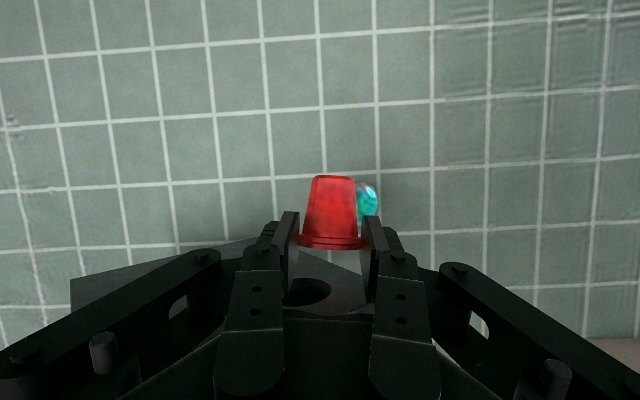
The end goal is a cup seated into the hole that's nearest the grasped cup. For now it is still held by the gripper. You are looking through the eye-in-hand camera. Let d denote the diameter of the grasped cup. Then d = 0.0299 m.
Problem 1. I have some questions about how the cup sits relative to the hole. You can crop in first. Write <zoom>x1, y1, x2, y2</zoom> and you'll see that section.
<zoom>230, 120, 470, 360</zoom>
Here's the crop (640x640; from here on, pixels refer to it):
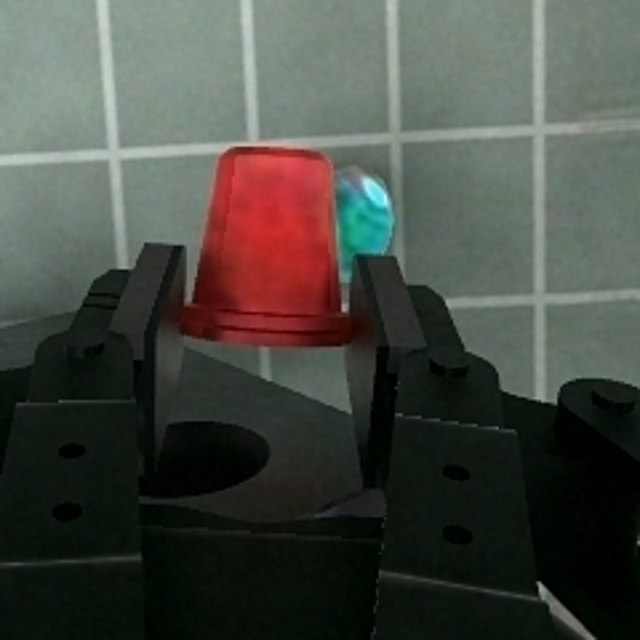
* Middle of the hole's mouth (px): x=182, y=456
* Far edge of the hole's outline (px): x=184, y=421
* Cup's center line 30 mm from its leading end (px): x=275, y=160
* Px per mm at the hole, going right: 5.7
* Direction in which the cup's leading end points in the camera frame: [-0.06, 1.00, -0.02]
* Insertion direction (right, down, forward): [0.06, 0.98, 0.17]
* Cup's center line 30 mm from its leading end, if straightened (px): x=254, y=160
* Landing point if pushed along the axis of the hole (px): x=271, y=452
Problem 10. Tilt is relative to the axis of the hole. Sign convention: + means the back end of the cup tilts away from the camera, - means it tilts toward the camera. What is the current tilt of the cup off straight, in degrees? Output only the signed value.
+11
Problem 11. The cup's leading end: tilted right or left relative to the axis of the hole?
Left
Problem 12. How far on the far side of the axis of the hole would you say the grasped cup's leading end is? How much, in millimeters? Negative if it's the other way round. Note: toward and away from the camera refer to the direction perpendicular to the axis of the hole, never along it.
-1.3
